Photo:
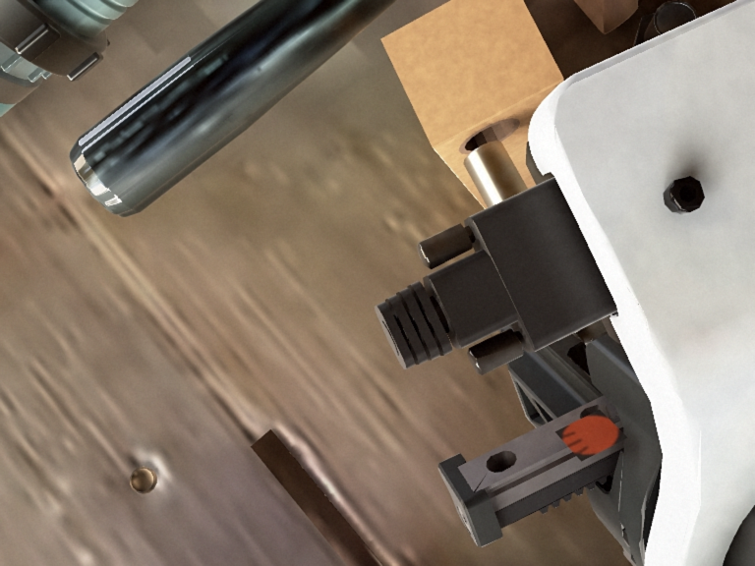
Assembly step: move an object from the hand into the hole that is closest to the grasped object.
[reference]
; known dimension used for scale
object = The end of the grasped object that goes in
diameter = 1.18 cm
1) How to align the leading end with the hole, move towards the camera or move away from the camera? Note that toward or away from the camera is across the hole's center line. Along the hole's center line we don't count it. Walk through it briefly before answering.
Leading end at (482,152), hole at (489,136)
Gap along the axis ≈ 5.3 mm
Pushed straight in, it lands at (474,135)
Its miss has a component of 7.7 px towards the camera
Scale that way ≈ 1.16 px/mm
Offset = 7.7 / 1.16 = 6.6 mm
=> away
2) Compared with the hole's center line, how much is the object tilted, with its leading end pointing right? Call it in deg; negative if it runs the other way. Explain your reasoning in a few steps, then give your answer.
Leading end at (482,152)
50 mm back along its center line: (571,312)
If it were straight, that would be at (562,317)
The difference has a component of 9.5 px right
At about 3.9 px/mm, that's 9.5 / 3.9 = 2.4 mm
Its rear end leans asin(2.4 / 50) = 3° that way, so its leading end points left
=> -3
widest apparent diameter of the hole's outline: 54 px
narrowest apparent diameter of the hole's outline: 17 px
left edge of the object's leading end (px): (462,163)
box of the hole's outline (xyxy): [465, 122, 513, 150]
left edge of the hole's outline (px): (464,149)
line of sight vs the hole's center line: 72°
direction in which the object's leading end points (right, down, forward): [-0.43, -0.86, 0.27]
